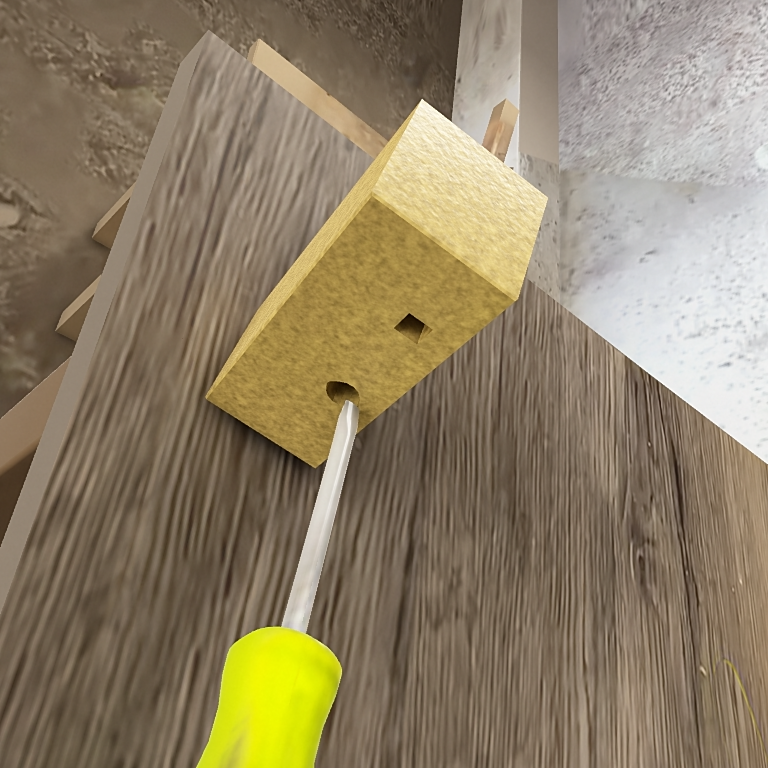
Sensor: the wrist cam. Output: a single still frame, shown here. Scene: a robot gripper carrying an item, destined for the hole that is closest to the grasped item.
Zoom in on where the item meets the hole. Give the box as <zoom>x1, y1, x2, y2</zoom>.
<zoom>290, 350, 420, 480</zoom>
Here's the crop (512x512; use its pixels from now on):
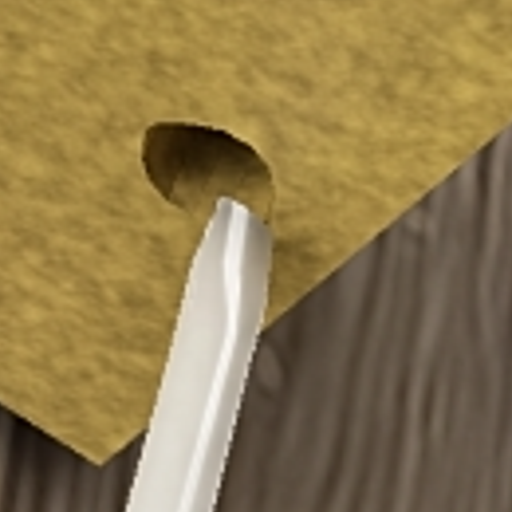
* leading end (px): (247, 216)
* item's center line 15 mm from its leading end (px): (206, 369)
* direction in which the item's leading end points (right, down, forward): [0.14, -0.62, 0.77]
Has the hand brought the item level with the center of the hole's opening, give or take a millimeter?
yes
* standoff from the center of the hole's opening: 1 mm
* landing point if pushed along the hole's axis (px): (250, 208)
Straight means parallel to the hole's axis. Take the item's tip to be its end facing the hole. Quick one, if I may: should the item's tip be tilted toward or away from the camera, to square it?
Toward
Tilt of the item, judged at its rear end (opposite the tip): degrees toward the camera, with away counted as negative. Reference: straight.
11°
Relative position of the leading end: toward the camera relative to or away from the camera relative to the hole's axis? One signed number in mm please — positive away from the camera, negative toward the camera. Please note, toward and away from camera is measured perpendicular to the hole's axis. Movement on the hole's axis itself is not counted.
1
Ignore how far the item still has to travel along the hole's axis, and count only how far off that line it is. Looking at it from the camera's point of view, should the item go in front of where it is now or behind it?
front
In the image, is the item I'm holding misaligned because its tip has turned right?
No
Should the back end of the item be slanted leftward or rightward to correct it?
It should be slanted leftward.
